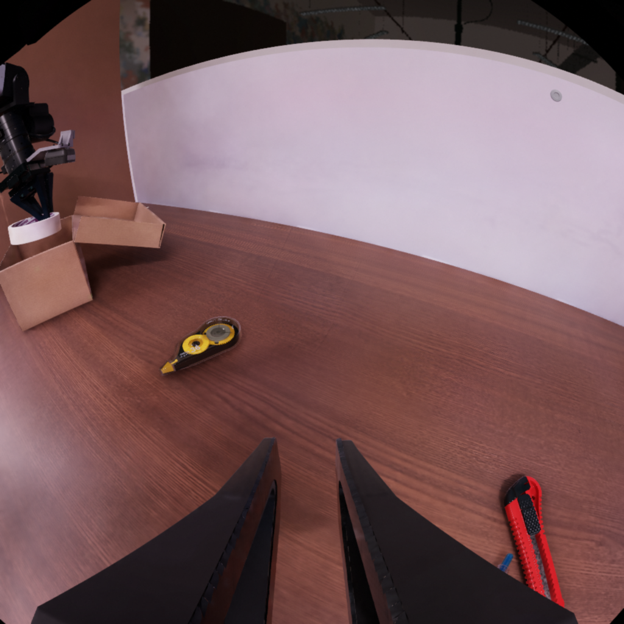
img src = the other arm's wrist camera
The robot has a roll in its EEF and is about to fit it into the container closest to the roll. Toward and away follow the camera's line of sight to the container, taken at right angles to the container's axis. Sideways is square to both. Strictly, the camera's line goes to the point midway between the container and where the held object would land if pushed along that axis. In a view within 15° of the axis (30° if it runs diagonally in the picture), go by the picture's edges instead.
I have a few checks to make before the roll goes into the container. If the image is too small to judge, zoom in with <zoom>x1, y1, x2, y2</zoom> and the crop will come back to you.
<zoom>0, 170, 120, 290</zoom>
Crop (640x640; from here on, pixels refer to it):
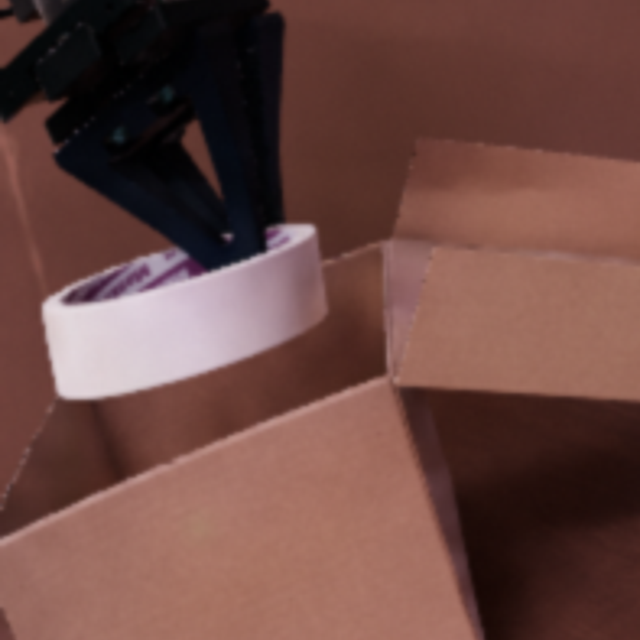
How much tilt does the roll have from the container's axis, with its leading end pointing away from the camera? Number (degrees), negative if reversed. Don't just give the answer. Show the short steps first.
If it were straight, the roll would be seen about 79° from end-on
It's seen about 80° from end-on
Its top leans 80 - 79 = 1° further from the camera, so its leading end points nearer to the camera
Answer: -1
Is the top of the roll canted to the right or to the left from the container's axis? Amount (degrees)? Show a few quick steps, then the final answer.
Leading end at [191, 348]
20 mm back along its center line: [180, 281]
If it were straight, that would be at [173, 285]
The difference has a component of 8.2 px to the right
At about 3.22 px/mm, that's 8.2 / 3.22 = 2.5 mm
Its top leans asin(2.5 / 20) = 7° that way, so its leading end points to the left
Answer: right, 7°
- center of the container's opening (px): [205, 368]
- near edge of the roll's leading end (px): [199, 374]
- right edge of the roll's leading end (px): [326, 308]
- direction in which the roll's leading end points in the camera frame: [-0.08, 0.87, 0.48]
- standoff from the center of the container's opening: 13.2 mm
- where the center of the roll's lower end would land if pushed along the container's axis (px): [204, 388]
